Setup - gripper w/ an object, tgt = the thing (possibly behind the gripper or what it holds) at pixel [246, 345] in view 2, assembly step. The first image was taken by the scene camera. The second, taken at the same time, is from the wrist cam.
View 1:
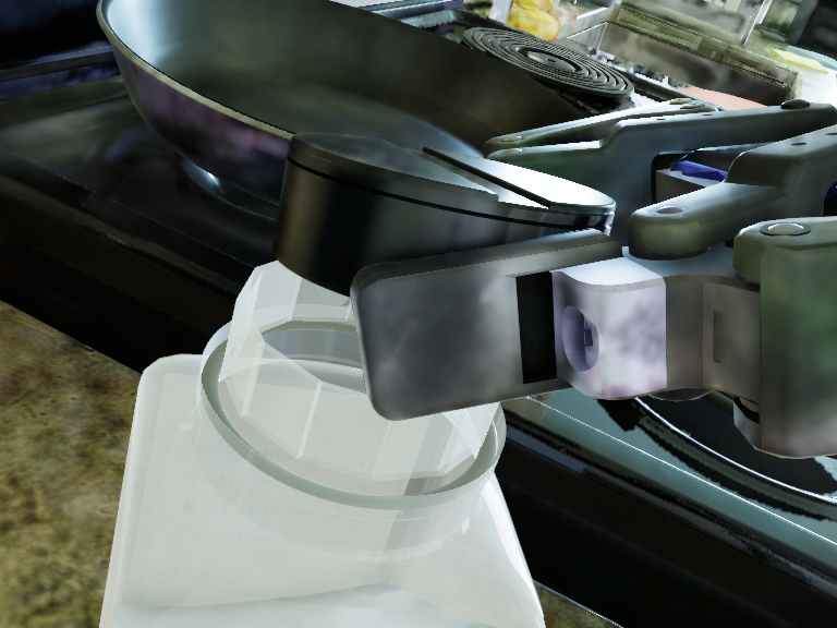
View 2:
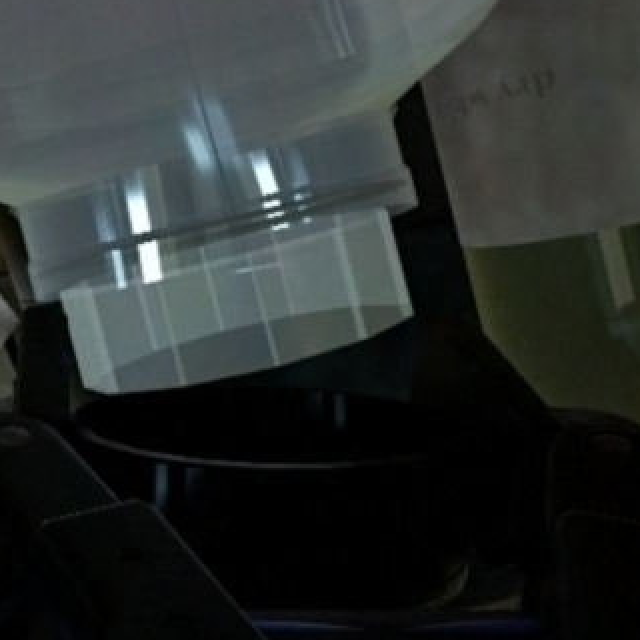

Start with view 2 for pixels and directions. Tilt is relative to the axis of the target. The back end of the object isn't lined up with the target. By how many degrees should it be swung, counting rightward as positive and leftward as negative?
+14°

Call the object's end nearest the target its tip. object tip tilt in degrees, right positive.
14

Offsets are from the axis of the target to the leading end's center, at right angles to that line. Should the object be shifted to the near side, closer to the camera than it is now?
No
